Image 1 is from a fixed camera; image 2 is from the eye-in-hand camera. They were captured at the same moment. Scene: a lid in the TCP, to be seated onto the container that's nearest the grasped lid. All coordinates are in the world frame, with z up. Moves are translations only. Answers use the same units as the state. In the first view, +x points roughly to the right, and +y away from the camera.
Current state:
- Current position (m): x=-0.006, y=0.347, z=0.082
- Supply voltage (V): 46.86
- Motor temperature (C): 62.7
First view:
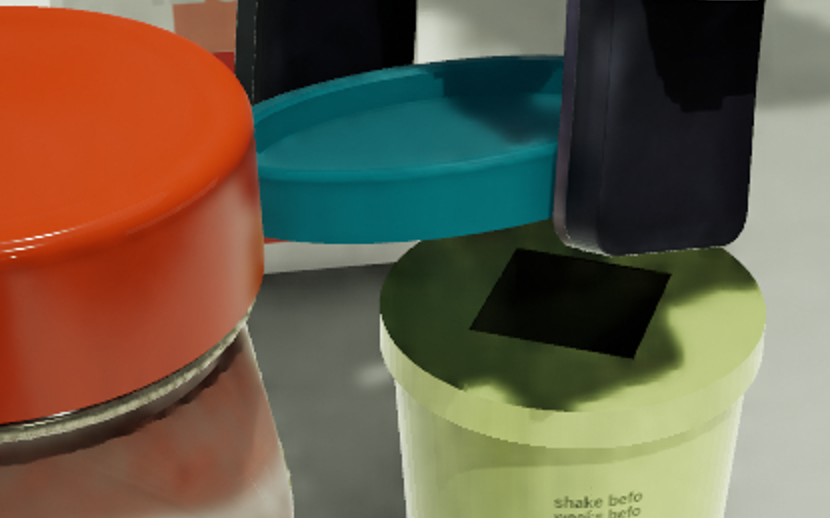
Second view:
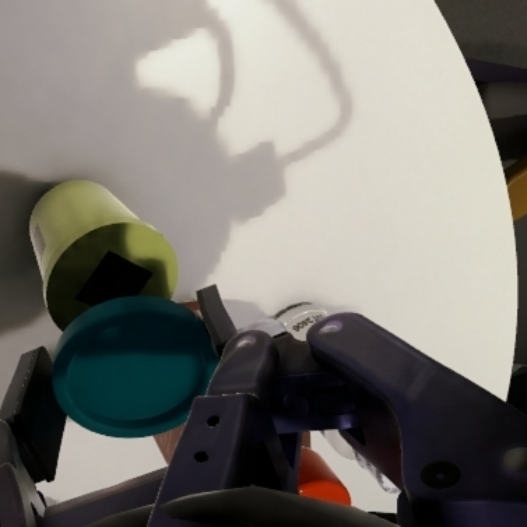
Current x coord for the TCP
-0.006 m
